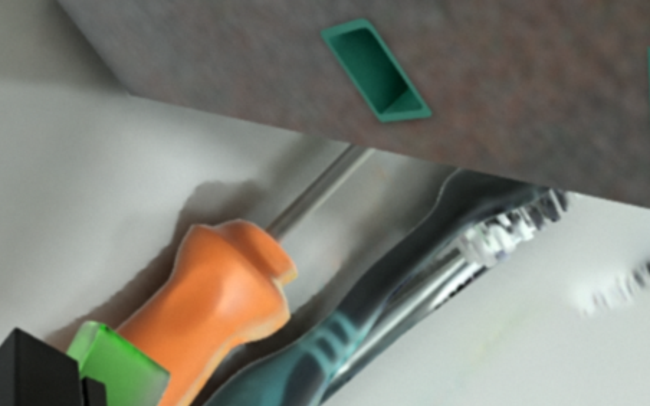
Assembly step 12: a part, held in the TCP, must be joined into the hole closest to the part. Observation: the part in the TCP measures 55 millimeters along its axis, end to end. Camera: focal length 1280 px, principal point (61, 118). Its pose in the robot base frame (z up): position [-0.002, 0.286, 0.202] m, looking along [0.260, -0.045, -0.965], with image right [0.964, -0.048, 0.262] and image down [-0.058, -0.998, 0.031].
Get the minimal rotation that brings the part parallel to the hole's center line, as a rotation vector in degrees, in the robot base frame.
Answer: [5, -7, -17]
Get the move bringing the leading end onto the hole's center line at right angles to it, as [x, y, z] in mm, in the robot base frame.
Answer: [-1.7, 2.2, -0.6]
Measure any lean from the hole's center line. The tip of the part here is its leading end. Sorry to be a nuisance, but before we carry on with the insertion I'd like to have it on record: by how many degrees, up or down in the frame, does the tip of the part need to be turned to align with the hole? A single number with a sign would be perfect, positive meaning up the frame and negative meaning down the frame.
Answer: -19°
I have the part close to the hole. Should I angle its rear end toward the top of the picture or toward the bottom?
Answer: Top
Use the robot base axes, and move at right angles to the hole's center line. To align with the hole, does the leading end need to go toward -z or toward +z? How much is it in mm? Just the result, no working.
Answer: 0.6 mm -z
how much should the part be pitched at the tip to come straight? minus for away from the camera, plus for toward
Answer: +2°
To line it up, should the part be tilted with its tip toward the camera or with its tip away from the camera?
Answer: Tilt it 2° with its tip toward the camera.
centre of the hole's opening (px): (374, 73)
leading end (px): (129, 342)
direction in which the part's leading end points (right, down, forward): [0.48, -0.84, 0.26]
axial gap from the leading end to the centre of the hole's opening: 36.1 mm
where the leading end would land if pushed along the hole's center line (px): (393, 94)
